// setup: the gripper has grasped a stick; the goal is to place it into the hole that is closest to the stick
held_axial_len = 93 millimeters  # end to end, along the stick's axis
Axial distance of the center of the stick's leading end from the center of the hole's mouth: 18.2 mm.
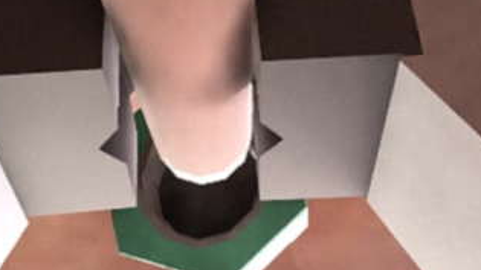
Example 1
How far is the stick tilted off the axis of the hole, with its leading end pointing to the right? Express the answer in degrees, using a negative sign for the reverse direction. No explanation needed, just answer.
-5
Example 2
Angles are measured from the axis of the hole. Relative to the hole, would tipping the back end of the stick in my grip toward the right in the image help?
No
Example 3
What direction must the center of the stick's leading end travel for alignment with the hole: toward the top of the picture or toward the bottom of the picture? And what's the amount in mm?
2 mm down
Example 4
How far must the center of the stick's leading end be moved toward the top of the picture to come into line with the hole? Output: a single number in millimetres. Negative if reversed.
-2
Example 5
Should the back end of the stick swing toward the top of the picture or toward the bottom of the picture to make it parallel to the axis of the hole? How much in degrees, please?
5 deg up
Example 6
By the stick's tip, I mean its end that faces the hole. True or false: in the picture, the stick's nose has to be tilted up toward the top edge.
False
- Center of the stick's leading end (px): (203, 134)
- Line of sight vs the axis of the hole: 11 deg
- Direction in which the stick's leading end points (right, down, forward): [-0.02, 0.15, 0.99]
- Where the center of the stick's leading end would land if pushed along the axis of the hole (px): (218, 160)
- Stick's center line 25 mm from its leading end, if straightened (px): (173, 82)
